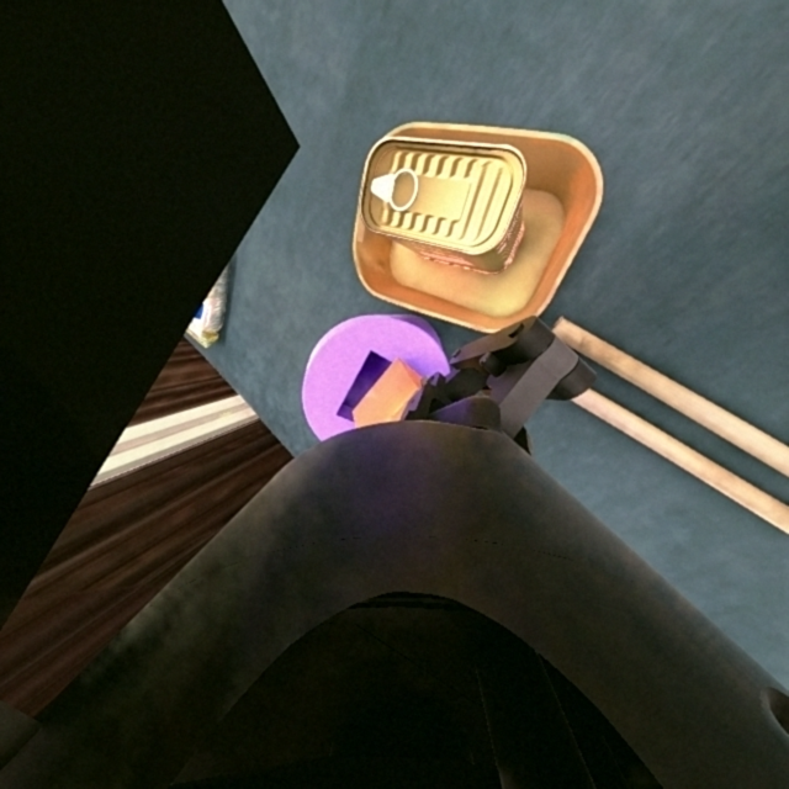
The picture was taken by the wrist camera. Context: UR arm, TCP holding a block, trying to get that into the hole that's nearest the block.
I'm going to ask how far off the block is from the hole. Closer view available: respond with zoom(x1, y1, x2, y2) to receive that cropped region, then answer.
zoom(250, 330, 480, 560)
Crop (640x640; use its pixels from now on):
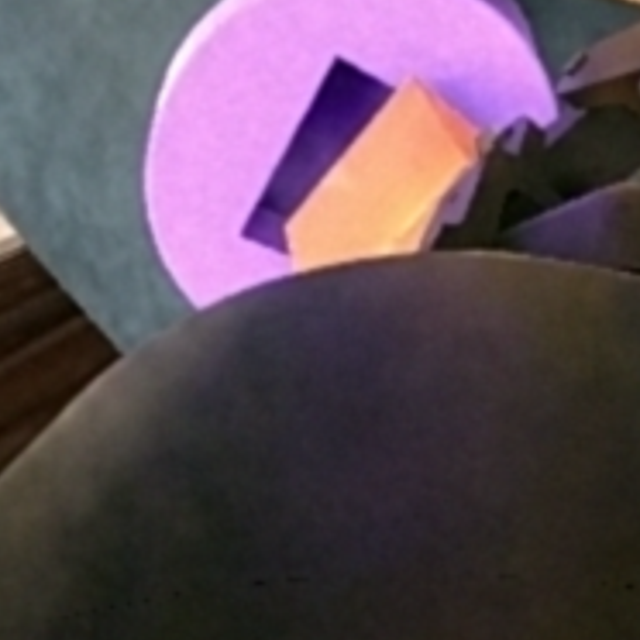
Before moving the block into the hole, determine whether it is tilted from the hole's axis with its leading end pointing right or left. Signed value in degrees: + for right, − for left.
0
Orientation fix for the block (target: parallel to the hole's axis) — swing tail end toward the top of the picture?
yes
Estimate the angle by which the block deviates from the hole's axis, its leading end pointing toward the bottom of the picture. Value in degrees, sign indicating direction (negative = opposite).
-5
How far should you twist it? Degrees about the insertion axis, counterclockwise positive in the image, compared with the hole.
+9
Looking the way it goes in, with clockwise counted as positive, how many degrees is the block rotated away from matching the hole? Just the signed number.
+9
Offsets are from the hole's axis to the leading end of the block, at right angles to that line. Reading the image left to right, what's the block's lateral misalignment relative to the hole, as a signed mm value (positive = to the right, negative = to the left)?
+11.1 mm
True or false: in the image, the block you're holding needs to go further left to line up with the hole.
True
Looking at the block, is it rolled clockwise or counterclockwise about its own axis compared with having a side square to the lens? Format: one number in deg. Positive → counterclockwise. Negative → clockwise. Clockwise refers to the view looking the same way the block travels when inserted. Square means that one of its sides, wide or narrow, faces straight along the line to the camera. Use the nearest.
22
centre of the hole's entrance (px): (369, 186)
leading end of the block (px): (413, 199)
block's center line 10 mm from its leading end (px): (423, 216)
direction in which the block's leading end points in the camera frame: [-0.25, -0.43, 0.87]
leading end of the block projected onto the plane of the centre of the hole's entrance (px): (407, 189)
